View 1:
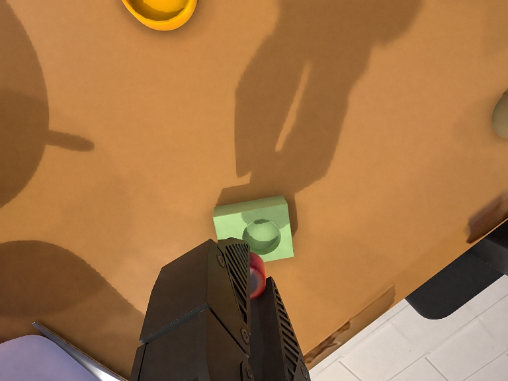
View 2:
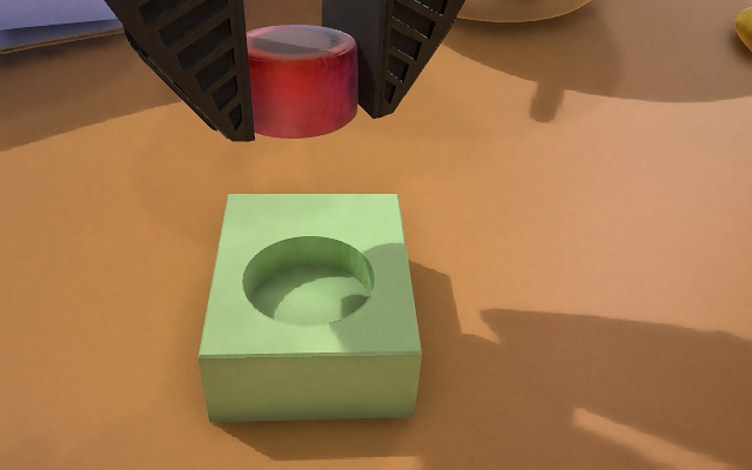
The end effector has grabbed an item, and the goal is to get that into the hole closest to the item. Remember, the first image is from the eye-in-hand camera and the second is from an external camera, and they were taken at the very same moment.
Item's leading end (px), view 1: (245, 267)
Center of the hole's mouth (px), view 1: (261, 237)
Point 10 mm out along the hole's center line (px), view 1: (263, 243)
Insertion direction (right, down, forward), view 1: [-0.08, -0.27, 0.96]
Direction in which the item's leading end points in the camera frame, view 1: [0.03, -0.32, 0.95]
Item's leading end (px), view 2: (296, 115)
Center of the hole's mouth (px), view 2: (309, 277)
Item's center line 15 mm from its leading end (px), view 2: (292, 41)
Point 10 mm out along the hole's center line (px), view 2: (308, 241)
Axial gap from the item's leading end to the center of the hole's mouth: 31 mm
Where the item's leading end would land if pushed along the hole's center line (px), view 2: (300, 237)
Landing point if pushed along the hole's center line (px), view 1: (243, 243)
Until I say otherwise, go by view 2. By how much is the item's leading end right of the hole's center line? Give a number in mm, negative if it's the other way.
-2
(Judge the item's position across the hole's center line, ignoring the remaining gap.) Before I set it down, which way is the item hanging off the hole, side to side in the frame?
Left
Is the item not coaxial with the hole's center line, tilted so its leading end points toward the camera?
Yes
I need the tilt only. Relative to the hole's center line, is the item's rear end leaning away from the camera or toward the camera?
Away
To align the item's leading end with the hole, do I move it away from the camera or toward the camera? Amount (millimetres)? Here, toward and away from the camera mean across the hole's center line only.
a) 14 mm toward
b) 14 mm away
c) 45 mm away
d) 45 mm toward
a
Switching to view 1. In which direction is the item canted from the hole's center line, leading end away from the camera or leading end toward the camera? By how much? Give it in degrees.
Toward, 1.6°
